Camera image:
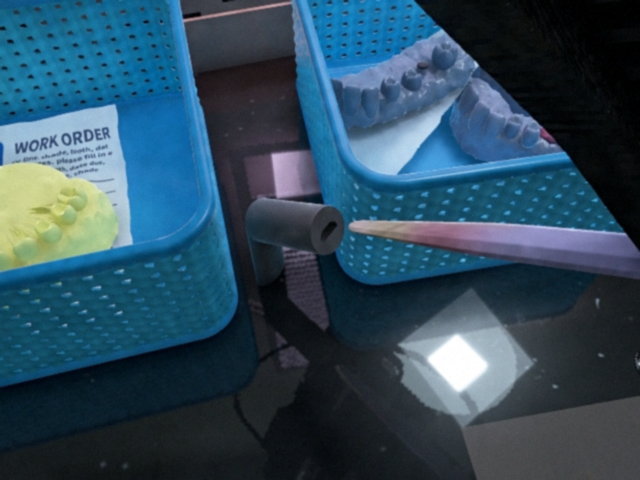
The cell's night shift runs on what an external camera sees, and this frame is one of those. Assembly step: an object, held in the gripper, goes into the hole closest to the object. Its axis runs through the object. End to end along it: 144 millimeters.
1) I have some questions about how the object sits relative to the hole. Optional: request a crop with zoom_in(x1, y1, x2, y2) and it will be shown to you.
zoom_in(270, 100, 460, 290)
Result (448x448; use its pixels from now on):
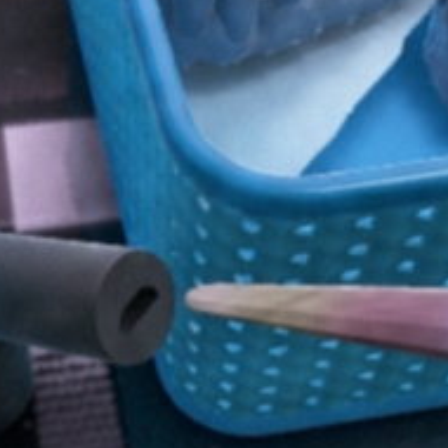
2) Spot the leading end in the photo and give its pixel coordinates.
(188, 295)
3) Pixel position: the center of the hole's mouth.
(136, 307)
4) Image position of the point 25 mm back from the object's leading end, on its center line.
(373, 315)
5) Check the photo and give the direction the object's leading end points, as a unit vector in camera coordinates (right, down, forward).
[-0.70, -0.10, 0.71]
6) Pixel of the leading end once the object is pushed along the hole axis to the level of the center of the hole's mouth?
(130, 286)
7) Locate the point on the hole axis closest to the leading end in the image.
(195, 317)
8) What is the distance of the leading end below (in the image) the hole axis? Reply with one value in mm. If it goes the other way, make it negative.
-2.4
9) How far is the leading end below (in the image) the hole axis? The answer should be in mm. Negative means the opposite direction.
-2.4
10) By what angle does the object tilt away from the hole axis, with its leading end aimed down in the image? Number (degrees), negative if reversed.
1
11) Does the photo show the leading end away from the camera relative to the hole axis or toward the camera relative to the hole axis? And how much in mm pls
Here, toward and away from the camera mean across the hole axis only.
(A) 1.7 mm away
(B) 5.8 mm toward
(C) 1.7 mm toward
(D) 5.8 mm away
C
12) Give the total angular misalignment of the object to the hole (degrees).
2°
